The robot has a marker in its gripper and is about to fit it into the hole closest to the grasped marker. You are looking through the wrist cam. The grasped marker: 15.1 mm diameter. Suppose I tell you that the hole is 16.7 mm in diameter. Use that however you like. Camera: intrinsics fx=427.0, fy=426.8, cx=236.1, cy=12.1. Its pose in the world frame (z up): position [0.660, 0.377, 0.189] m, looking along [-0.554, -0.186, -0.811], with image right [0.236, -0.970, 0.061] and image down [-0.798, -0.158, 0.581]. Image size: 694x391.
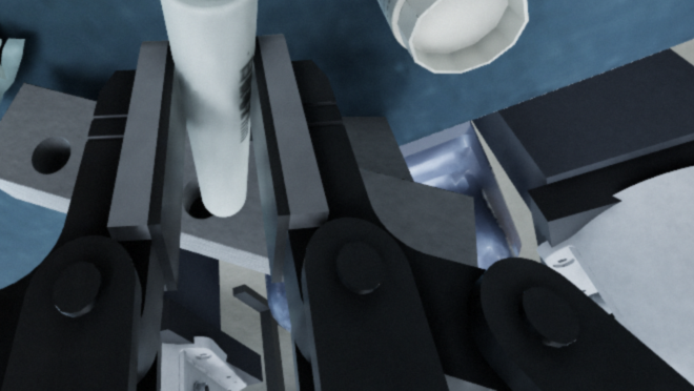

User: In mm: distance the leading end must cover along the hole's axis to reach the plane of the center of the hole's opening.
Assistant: Unclear from nearly end-on: roughly 20 to 41 mm. A look from the side would help.
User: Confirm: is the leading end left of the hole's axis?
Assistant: no
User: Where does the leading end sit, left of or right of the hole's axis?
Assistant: right
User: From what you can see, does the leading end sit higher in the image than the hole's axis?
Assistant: no
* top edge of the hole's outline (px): (203, 176)
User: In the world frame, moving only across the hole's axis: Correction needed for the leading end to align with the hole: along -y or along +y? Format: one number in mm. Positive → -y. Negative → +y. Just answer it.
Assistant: -10
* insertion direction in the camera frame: [0.00, 0.60, 0.80]
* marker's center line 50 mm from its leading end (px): (219, 131)
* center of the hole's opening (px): (202, 197)
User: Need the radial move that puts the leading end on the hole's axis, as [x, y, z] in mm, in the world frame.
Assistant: [-0.2, 9.8, -7.4]
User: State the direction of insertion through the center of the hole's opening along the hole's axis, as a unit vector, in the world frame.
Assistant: [-0.92, -0.24, -0.30]
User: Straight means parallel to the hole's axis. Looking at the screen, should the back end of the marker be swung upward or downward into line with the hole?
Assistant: downward
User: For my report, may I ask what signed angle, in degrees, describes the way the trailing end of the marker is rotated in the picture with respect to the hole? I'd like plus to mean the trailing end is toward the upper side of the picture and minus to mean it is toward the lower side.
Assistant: +3°
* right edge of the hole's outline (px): (222, 197)
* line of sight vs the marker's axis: 17 degrees
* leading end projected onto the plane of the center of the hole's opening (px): (226, 215)
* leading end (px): (224, 193)
